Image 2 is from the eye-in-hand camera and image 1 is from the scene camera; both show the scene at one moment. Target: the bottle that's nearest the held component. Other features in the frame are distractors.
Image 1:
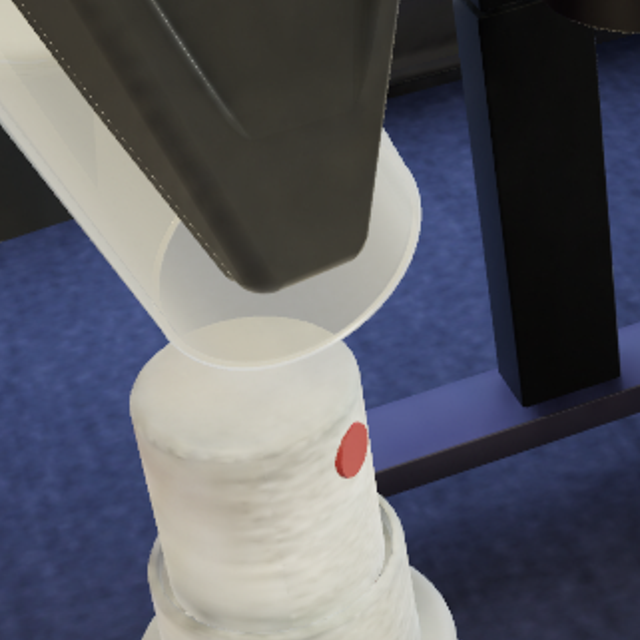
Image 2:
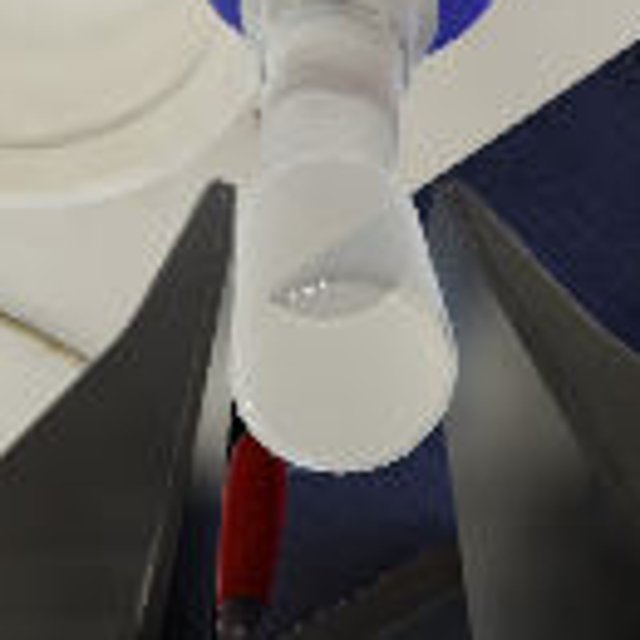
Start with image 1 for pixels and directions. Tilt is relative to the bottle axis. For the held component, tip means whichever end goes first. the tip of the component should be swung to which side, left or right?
left

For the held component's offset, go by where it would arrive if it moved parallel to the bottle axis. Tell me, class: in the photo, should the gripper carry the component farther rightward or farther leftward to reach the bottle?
It should carry it farther leftward.

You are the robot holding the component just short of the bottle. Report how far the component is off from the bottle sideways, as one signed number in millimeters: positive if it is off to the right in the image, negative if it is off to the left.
+4.8 mm

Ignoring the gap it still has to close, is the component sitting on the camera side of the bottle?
No

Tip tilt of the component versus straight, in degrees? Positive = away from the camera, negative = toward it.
+14°

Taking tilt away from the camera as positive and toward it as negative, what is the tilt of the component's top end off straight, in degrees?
-14°

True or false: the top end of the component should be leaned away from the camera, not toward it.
True
